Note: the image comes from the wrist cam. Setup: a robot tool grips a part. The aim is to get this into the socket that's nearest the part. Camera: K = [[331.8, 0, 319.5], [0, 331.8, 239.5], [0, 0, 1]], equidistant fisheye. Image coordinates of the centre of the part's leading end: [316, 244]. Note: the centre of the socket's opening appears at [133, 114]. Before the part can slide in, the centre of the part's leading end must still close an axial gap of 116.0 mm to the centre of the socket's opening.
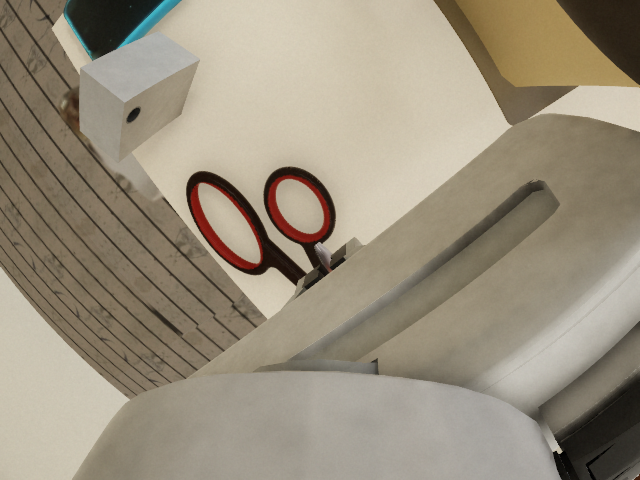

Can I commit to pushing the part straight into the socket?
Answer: Not yet. Tilt the part's tail end 14.4 deg toward the top of the picture and 14.3 deg further from the camera, pivoting on its leading end. Move the part 4.5 mm toward the bottom of the picture and 2.6 mm further from the camera. Then slide it straight in.
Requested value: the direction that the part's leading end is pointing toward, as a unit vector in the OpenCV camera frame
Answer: [-0.62, -0.78, 0.06]
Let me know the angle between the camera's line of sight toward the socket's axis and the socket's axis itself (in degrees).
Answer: 62.8
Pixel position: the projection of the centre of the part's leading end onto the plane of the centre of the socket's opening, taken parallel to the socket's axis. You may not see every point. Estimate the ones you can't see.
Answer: [137, 106]
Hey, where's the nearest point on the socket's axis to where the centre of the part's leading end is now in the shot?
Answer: [310, 250]
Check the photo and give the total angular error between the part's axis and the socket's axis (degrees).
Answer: 20.2
